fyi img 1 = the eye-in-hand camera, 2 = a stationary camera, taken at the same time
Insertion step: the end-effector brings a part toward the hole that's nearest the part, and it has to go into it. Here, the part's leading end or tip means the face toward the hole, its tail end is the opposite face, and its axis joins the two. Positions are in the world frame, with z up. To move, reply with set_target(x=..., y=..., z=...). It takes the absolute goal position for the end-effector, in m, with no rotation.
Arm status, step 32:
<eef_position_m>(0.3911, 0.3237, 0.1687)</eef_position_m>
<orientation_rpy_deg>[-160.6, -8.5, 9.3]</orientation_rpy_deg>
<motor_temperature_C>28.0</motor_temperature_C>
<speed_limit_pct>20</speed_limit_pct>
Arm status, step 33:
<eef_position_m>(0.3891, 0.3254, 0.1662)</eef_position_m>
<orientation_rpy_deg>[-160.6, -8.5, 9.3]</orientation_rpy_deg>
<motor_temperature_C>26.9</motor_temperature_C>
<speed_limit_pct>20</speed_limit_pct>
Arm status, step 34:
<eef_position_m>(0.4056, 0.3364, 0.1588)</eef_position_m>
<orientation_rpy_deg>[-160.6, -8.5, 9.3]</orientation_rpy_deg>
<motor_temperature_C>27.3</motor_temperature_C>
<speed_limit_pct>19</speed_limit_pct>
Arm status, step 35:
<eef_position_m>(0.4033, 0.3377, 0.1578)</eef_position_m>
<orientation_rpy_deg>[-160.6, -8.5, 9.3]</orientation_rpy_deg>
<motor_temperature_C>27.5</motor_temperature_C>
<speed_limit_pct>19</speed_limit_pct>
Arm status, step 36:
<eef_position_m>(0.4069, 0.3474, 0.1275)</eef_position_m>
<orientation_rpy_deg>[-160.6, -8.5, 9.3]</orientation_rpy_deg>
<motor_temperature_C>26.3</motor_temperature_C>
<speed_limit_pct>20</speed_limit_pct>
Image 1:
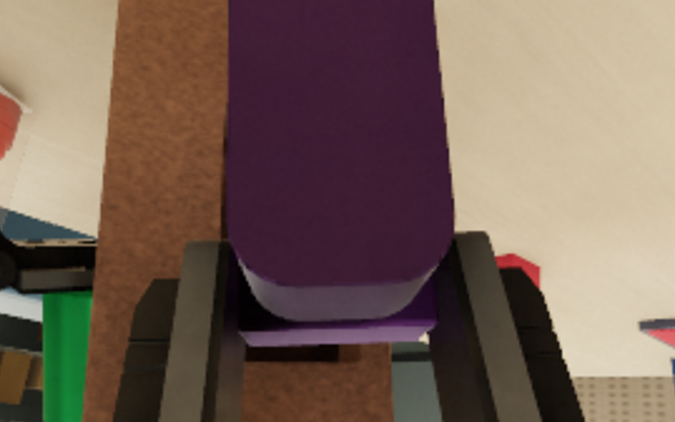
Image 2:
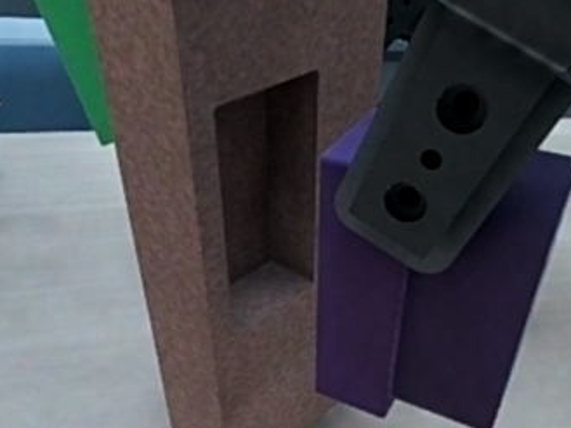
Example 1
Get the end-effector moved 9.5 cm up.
set_target(x=0.4069, y=0.3474, z=0.2225)
